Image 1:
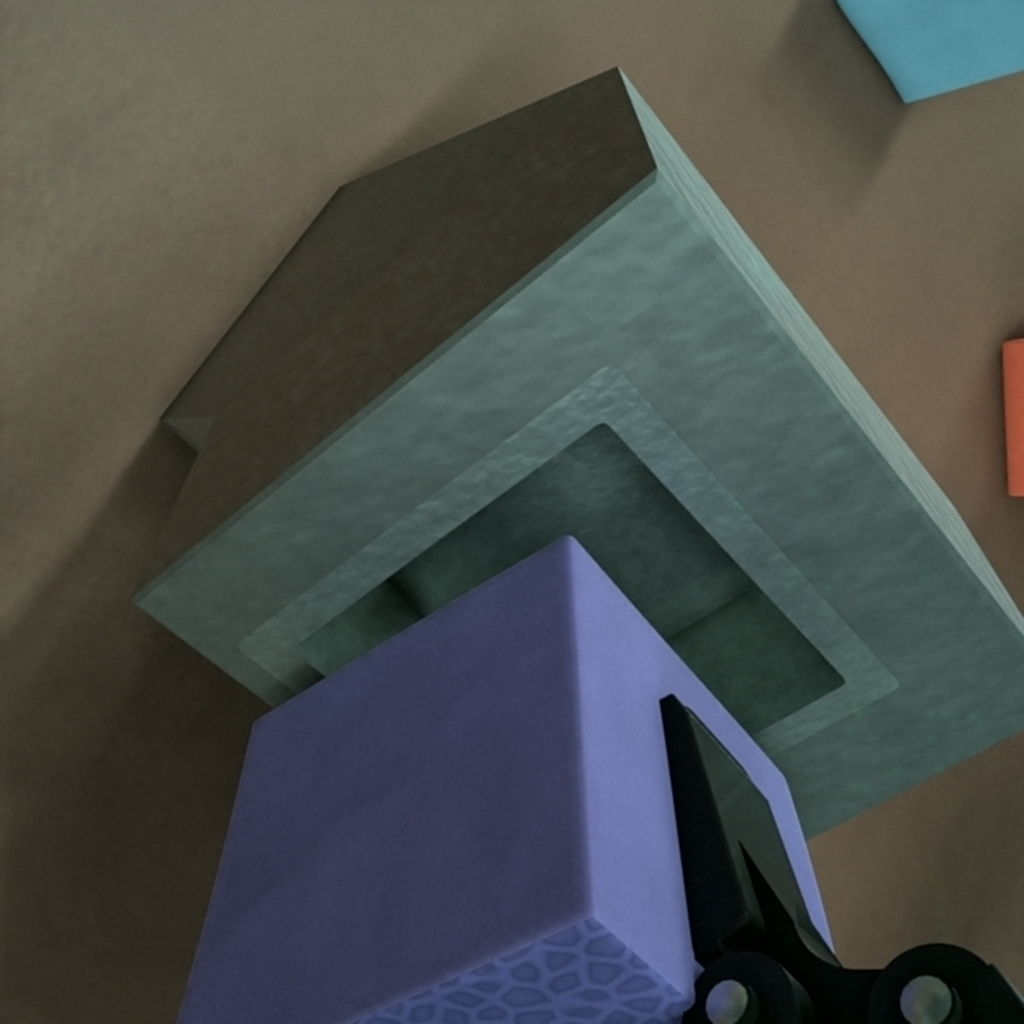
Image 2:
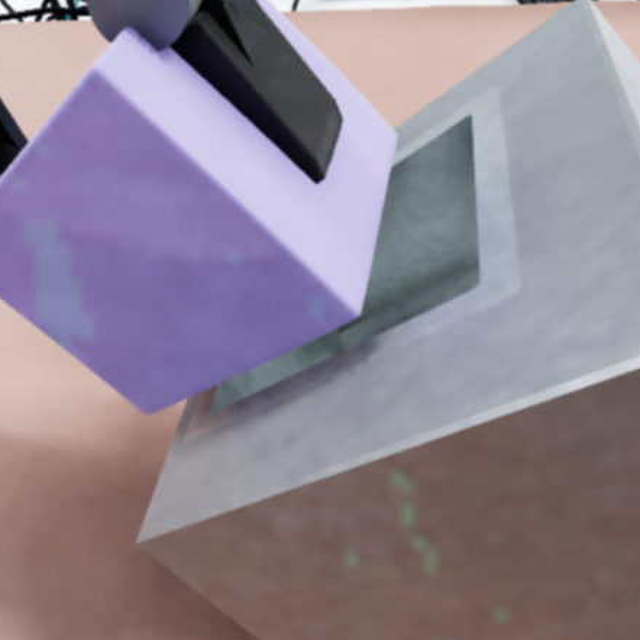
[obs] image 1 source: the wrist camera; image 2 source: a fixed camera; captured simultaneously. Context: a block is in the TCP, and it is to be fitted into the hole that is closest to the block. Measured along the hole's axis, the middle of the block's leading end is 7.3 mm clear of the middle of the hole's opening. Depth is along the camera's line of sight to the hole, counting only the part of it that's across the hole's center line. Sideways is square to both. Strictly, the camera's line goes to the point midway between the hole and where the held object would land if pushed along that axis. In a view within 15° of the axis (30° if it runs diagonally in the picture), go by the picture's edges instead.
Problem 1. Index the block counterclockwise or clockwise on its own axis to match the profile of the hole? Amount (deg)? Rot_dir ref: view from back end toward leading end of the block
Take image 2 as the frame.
4 degrees counterclockwise
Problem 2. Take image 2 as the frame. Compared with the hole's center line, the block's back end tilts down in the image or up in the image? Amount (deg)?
1 degree down
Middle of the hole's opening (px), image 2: [339, 265]
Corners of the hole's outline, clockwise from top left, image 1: [289, 649], [604, 418], [847, 682], [547, 851]
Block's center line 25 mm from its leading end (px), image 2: [191, 207]
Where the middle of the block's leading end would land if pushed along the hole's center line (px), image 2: [291, 302]
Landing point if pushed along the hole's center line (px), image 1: [524, 716]
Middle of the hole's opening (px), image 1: [572, 665]
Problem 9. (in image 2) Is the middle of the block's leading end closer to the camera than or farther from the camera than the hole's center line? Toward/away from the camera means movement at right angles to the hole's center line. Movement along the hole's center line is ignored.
Farther
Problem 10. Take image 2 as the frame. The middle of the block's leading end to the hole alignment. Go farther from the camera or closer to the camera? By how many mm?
3 mm closer
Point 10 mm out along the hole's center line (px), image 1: [575, 710]
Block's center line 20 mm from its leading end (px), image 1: [525, 853]
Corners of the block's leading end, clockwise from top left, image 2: [216, 260], [399, 133], [362, 317], [145, 423]
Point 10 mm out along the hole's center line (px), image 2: [309, 235]
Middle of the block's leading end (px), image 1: [524, 749]
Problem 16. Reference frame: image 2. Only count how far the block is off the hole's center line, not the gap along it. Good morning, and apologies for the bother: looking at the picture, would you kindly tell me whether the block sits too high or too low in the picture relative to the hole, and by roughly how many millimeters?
Too low, by 13 mm
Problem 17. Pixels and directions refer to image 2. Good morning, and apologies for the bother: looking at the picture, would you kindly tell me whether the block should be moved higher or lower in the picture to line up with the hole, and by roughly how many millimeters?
Higher, by 13 mm
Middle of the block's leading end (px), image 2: [270, 281]
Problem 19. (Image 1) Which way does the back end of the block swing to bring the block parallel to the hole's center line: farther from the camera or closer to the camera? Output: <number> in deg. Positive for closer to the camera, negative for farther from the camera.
1
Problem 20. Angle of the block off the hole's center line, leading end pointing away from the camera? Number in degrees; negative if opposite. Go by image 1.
-1
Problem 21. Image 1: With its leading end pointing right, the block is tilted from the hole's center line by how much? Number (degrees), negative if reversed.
0
